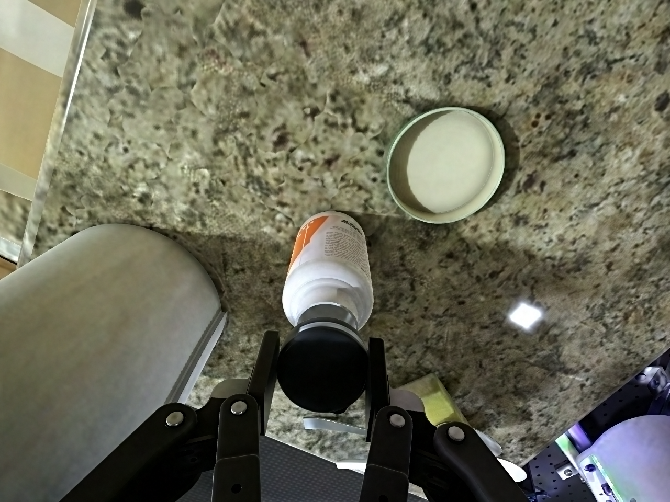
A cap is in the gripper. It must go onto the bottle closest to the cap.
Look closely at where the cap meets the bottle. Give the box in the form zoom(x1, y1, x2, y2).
zoom(220, 260, 380, 420)
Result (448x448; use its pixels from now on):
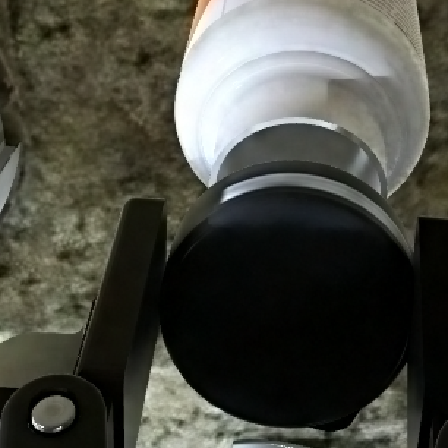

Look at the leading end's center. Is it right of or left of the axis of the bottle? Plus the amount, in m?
0.000 m

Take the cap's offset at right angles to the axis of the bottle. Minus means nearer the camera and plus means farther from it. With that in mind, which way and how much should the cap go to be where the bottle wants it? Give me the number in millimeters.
-4 mm

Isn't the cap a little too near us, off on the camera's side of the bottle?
No

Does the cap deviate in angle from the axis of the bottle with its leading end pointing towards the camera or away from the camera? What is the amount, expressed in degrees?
12° away

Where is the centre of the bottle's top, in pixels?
(297, 192)

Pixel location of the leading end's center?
(291, 271)

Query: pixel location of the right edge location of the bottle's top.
(388, 197)

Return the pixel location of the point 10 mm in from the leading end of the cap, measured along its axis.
(289, 304)

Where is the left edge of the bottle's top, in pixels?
(207, 187)

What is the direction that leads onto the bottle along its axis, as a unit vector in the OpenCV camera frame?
[0.01, -0.44, 0.90]

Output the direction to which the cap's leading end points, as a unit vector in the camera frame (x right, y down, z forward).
[0.01, -0.24, 0.97]

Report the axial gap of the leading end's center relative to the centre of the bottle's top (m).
0.016

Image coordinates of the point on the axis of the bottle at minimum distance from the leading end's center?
(294, 254)

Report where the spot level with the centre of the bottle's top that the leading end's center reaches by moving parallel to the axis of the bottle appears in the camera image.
(295, 208)

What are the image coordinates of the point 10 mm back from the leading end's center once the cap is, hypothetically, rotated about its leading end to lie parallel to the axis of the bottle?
(289, 315)

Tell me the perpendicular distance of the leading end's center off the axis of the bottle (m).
0.004
